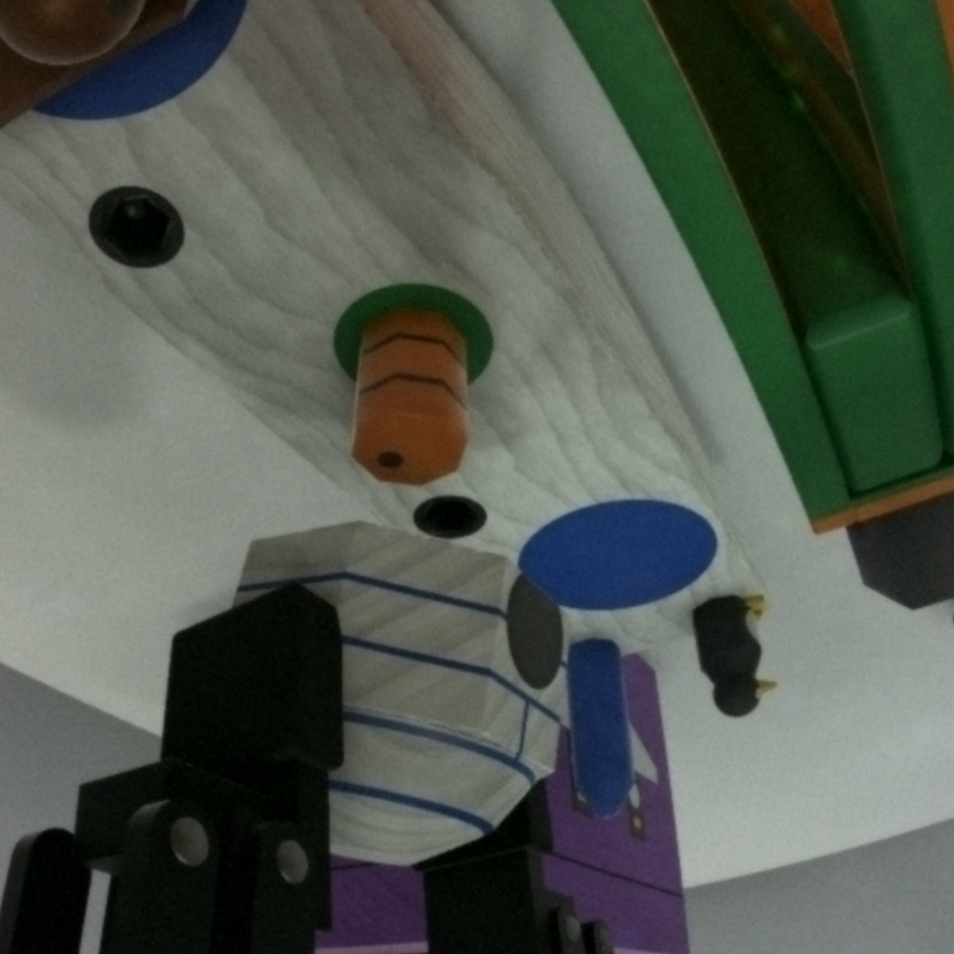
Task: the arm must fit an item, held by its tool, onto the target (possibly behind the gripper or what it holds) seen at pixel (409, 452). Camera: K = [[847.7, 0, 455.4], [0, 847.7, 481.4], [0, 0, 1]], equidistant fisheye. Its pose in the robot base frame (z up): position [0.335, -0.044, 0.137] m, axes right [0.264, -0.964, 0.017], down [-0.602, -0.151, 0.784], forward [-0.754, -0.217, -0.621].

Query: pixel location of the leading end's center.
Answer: [403, 603]
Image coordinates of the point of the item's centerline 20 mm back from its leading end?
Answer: [371, 761]
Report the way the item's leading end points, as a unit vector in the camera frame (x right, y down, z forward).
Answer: [0.15, -0.84, 0.52]
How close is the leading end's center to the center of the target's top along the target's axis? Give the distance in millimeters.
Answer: 21.1 mm
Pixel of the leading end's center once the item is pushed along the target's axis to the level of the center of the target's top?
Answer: [406, 469]
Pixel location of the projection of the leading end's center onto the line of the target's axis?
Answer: [406, 589]
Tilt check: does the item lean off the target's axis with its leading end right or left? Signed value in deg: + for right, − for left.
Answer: 9
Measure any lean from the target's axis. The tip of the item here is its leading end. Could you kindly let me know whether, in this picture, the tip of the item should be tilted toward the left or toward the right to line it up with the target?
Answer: The tip should be tilted toward the left.
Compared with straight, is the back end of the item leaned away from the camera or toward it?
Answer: Away from the camera
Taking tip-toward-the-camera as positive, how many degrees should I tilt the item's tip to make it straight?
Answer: -7 degrees
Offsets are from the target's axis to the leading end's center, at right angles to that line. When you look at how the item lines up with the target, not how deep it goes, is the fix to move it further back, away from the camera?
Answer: No
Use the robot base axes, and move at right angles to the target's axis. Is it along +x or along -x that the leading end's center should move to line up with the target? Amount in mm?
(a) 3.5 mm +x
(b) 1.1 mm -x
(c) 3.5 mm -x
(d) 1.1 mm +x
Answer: a
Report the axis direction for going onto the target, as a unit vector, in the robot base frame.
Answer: [0.00, 0.00, -1.00]
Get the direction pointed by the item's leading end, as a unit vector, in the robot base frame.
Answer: [0.16, -0.13, -0.98]
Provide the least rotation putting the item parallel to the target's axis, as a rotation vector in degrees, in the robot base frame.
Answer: [8, 9, 0]
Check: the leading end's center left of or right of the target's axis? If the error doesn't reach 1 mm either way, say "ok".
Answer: ok
